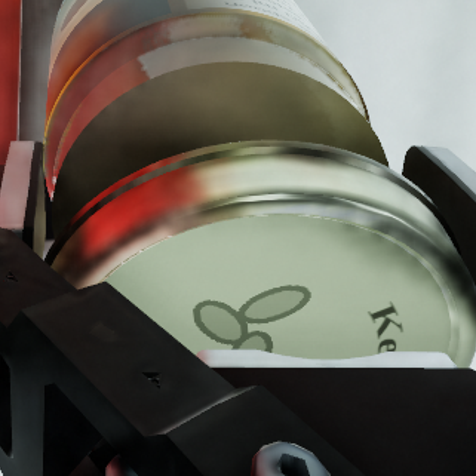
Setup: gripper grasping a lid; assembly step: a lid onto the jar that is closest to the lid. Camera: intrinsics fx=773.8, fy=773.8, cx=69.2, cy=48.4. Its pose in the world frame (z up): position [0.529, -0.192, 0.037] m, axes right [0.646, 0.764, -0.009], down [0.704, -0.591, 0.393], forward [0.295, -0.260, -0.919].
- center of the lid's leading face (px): [243, 309]
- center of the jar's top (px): [220, 215]
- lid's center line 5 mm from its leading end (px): [249, 332]
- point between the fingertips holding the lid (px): [214, 170]
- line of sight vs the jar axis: 37°
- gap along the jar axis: 19.5 mm
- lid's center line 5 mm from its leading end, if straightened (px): [249, 329]
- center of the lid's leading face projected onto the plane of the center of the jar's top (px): [224, 241]
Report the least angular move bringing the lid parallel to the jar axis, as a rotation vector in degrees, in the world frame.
[-4, -5, 0]
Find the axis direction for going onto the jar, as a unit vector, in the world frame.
[0.00, 0.00, -1.00]
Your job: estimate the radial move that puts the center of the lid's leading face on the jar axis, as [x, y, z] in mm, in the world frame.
[-5.6, 3.1, 0.0]
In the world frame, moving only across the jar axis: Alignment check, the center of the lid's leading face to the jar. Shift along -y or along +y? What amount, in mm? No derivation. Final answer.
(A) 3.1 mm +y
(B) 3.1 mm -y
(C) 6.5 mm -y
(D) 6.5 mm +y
A
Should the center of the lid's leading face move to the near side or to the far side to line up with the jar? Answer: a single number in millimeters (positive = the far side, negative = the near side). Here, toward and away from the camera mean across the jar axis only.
-6.3
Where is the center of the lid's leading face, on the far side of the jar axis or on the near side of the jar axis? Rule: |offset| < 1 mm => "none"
far side
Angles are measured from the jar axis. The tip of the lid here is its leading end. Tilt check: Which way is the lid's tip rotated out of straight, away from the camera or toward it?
The tip is rotated 6° toward the camera.
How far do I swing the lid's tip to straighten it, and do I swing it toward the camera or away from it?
6°, away from the camera
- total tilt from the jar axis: 6°
